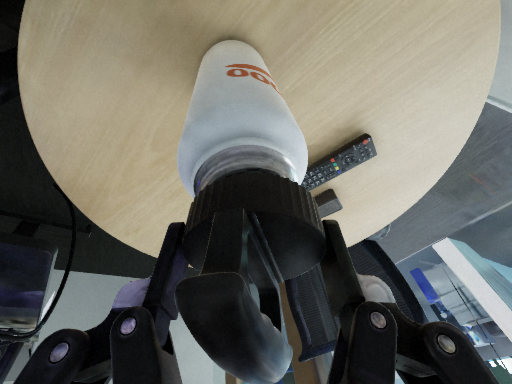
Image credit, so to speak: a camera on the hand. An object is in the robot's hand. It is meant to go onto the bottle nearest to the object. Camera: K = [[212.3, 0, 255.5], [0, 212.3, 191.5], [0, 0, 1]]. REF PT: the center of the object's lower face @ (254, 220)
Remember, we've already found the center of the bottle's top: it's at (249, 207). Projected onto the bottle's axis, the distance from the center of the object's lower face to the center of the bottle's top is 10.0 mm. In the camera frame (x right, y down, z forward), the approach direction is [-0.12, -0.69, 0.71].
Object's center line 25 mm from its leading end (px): (254, 263)
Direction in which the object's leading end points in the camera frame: [-0.02, -0.71, 0.70]
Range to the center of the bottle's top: 12.4 cm
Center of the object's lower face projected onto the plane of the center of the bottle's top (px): (252, 206)
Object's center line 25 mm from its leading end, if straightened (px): (260, 262)
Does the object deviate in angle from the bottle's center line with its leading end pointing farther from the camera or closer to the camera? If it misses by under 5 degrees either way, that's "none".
none
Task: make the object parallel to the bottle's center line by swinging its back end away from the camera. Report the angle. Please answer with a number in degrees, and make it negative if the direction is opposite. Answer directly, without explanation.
-0.8
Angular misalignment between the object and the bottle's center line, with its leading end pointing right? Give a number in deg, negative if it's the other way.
5.7
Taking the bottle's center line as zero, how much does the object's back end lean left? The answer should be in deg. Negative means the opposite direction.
5.7
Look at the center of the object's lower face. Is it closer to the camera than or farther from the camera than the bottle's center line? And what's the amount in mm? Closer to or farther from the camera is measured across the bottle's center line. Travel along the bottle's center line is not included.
0.5 mm closer
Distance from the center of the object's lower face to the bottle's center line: 1.9 mm
